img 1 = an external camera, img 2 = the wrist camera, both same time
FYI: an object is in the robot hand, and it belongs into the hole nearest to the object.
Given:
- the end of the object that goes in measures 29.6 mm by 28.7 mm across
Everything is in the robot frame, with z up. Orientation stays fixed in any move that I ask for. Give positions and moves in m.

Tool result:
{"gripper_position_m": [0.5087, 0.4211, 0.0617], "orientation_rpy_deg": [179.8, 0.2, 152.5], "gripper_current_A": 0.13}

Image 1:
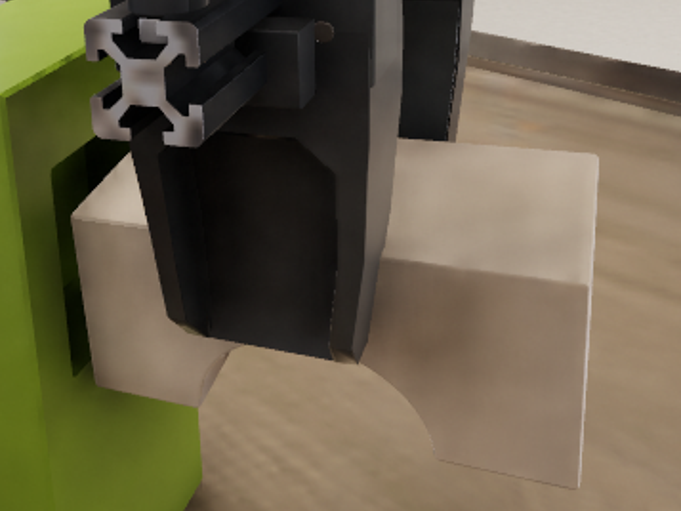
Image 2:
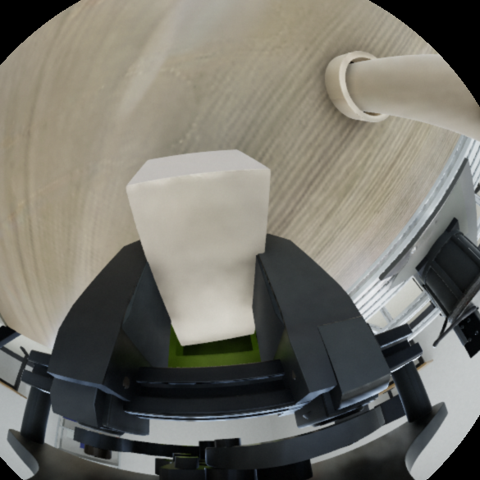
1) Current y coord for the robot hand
0.4211 m

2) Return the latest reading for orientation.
[179.8, 0.2, 152.5]
